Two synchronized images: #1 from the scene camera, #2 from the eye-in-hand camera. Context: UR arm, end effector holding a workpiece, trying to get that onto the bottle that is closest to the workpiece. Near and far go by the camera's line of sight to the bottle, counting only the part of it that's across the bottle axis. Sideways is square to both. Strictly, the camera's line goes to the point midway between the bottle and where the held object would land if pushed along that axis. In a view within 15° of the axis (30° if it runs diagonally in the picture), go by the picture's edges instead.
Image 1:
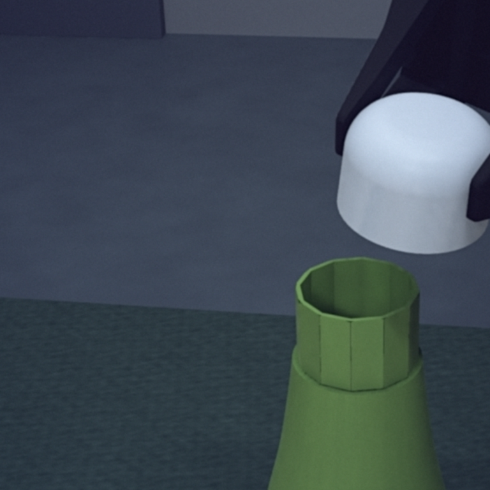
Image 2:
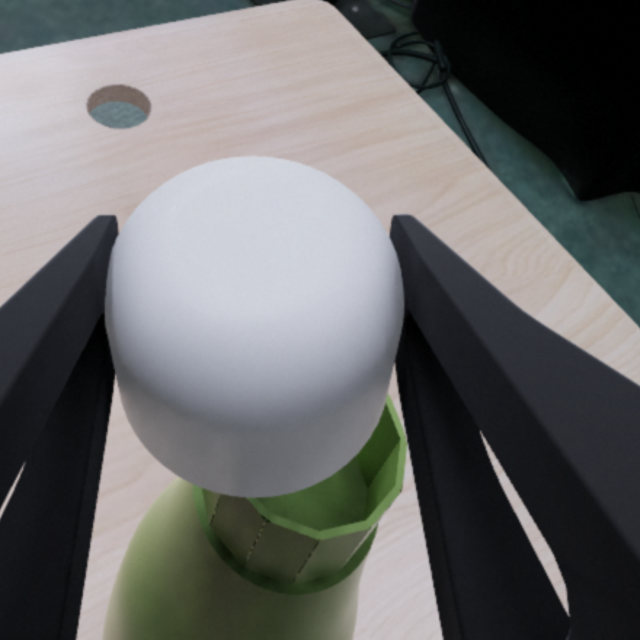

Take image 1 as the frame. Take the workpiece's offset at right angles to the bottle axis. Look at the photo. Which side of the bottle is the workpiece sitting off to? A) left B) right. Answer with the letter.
B

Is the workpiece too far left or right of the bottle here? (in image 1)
right

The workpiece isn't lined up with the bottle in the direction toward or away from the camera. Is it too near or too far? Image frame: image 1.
Too near

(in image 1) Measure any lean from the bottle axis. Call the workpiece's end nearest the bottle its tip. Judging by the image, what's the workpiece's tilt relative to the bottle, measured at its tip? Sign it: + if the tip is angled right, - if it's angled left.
-7°

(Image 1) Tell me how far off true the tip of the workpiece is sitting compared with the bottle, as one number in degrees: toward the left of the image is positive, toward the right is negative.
7°

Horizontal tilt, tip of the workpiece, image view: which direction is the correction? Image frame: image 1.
Right

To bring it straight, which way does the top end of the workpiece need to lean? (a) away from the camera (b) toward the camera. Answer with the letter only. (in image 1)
a

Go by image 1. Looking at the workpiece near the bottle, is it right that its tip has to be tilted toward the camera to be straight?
Yes
